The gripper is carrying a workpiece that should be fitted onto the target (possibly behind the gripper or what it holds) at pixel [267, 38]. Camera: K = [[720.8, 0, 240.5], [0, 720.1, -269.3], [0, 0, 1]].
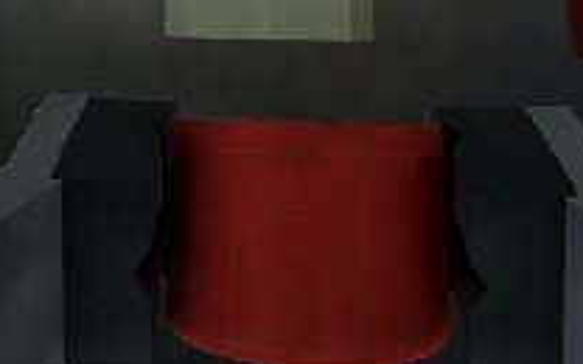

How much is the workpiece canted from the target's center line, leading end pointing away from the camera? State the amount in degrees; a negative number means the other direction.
6
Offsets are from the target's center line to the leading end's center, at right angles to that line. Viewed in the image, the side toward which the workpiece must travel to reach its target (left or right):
Left
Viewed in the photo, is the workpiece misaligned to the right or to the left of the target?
Right
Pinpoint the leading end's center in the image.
(303, 121)
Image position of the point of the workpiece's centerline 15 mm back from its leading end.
(305, 282)
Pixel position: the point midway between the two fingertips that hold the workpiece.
(302, 153)
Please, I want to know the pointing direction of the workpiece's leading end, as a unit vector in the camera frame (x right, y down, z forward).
[0.02, -0.88, 0.47]
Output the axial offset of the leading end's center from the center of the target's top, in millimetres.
8.6 mm
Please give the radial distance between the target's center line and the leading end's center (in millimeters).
4.6 mm
